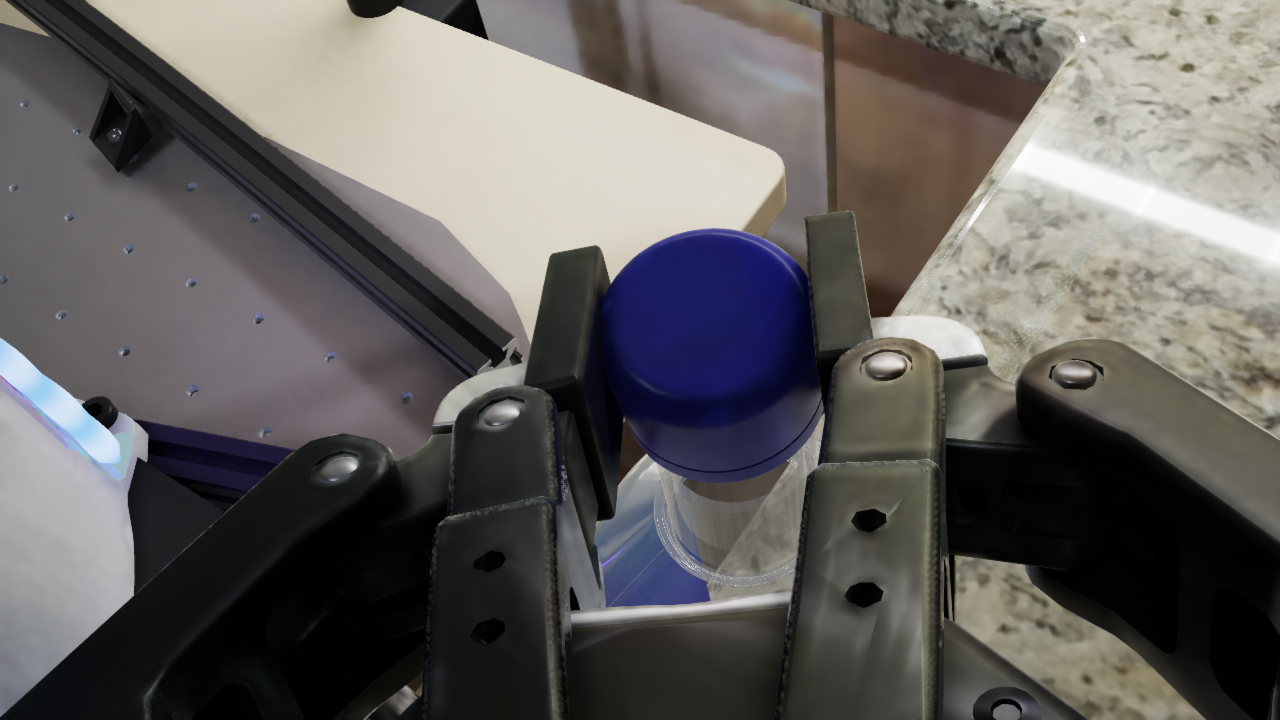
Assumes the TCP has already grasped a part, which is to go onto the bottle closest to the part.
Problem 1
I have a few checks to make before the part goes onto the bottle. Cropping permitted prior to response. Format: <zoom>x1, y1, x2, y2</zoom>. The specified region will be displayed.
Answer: <zoom>540, 180, 940, 580</zoom>
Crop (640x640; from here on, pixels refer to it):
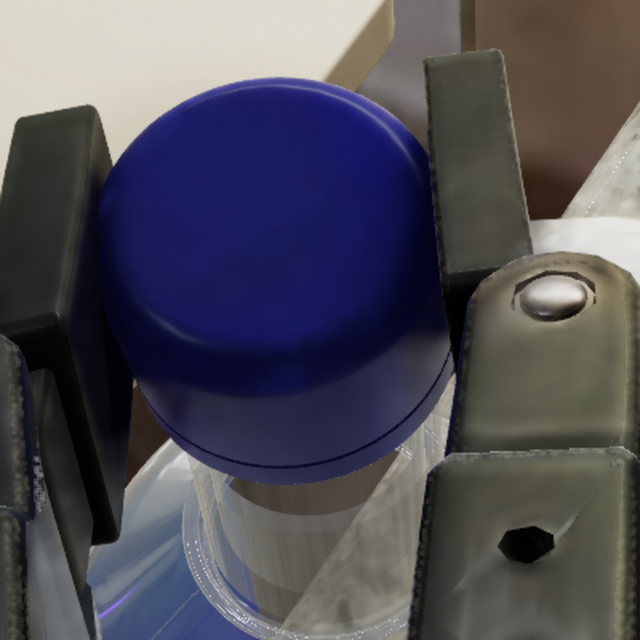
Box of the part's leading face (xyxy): [135, 194, 459, 486]
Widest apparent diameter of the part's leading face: 327 px
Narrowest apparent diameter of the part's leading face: 287 px
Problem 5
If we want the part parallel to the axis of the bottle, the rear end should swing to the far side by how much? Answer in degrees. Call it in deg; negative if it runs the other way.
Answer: 5.4
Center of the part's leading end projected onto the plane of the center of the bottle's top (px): (307, 414)
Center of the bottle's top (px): (311, 416)
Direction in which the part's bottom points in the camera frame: [0.18, 0.47, 0.86]
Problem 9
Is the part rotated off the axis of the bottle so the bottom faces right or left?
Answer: Right
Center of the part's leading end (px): (294, 335)
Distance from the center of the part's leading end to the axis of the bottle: 0.4 mm
